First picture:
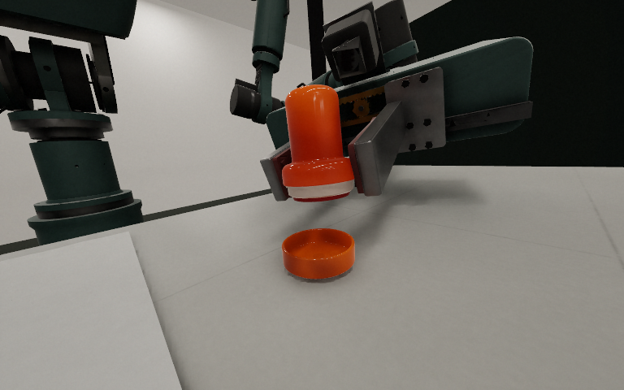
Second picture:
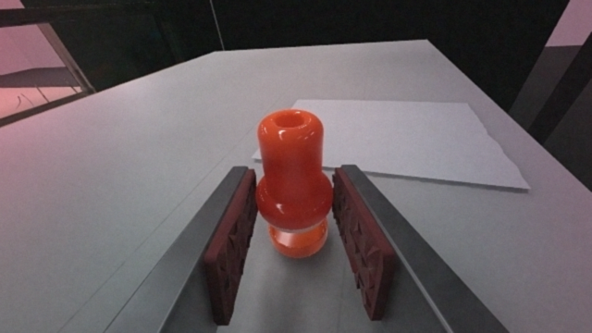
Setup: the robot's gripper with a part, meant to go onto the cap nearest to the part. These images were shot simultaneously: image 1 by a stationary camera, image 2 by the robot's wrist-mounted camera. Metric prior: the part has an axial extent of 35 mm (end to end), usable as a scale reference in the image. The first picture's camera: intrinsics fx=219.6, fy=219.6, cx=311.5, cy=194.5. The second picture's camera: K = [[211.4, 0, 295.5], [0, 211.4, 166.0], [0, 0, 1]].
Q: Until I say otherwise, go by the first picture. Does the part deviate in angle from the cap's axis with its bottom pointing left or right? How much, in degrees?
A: 2° right
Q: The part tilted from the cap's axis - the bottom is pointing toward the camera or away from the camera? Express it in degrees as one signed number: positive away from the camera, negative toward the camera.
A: -3
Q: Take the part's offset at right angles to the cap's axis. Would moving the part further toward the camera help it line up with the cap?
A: Yes
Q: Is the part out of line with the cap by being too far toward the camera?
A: No
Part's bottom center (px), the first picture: [321, 195]
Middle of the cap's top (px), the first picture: [317, 241]
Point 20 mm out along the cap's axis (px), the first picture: [313, 184]
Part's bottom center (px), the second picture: [295, 208]
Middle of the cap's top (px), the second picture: [297, 221]
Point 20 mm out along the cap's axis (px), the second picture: [292, 187]
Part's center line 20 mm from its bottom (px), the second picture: [292, 165]
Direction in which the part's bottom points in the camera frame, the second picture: [0.04, 0.78, 0.63]
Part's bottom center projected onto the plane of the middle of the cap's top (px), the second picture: [298, 233]
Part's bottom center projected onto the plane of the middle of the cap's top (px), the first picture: [323, 234]
